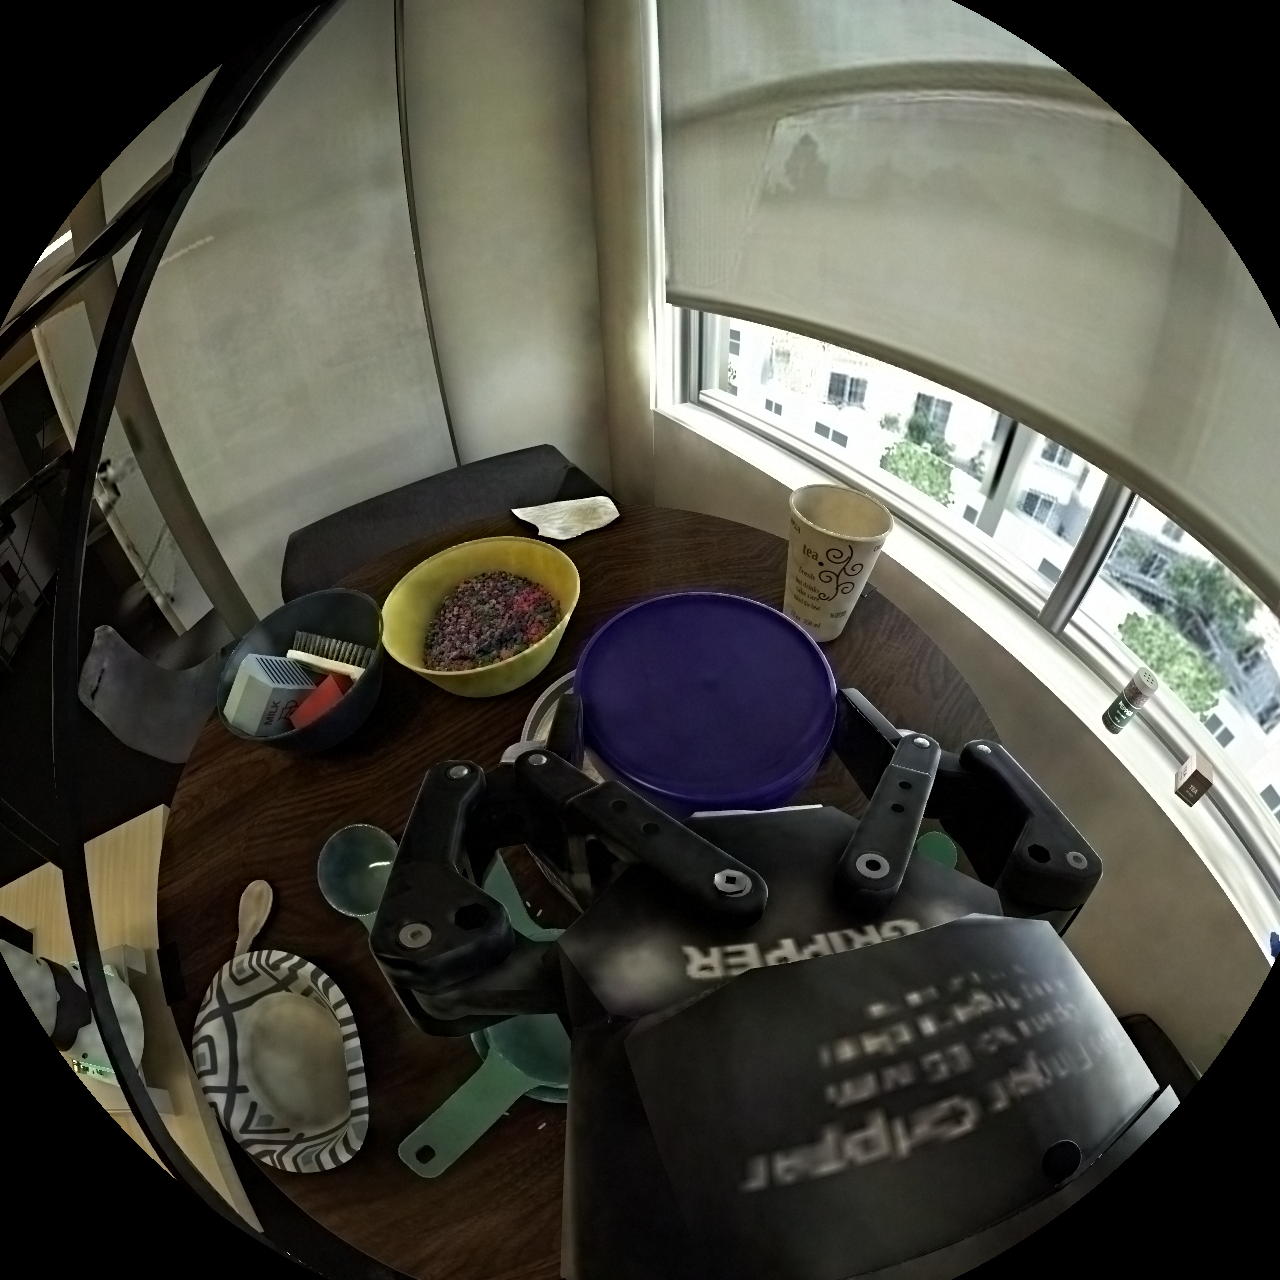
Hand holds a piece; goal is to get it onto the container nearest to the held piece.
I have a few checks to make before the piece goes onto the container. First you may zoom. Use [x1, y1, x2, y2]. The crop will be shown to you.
[360, 400, 1010, 1050]
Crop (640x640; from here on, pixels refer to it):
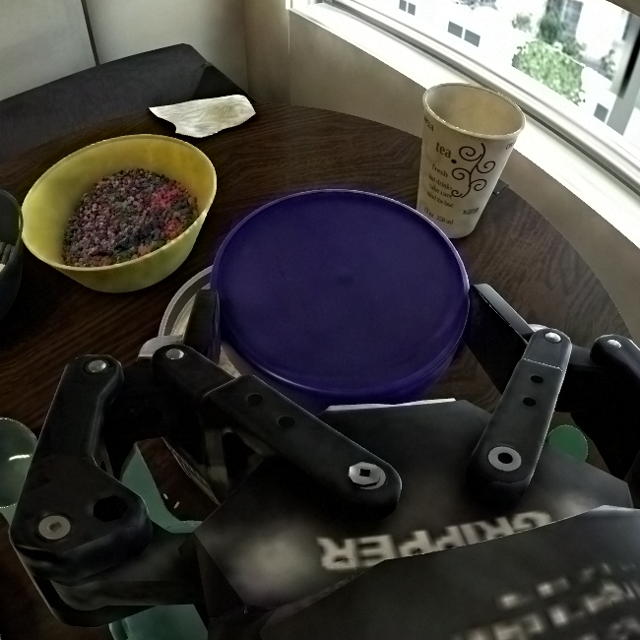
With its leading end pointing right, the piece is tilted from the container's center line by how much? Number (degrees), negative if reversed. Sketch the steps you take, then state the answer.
Leading end at [340, 300]
10 mm back along its center line: [342, 284]
If it were straight, that would be at [342, 283]
The difference has a component of 0.0 px right
At about 2.77 px/mm, that's 0.0 / 2.77 = 0.0 mm
Its rear end leans asin(0.0 / 10) = 0° that way
Final answer: 0
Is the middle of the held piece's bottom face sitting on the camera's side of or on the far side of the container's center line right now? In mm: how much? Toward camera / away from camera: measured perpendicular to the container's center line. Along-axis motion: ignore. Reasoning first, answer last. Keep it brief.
Leading end at [340, 300], container at [266, 332]
Gap along the axis ≈ 15.1 mm
Pushed straight on, it lands at [337, 323]
Its miss has a component of 11.9 px away from the camera
Scale that way ≈ 2.09 px/mm
Offset = 11.9 / 2.09 = 5.7 mm
Final answer: 5.7 mm to the far side
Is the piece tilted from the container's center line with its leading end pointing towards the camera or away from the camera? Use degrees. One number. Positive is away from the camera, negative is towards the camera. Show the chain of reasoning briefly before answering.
Leading end at [340, 300]
10 mm back along its center line: [342, 284]
If it were straight, that would be at [342, 283]
The difference has a component of 0.4 px towards the camera
At about 2.16 px/mm, that's 0.4 / 2.16 = 0.2 mm
Its rear end leans asin(0.2 / 10) = 1° that way, so its leading end points away from the camera
Final answer: 1
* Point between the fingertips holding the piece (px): [341, 295]
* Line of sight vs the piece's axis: 36°
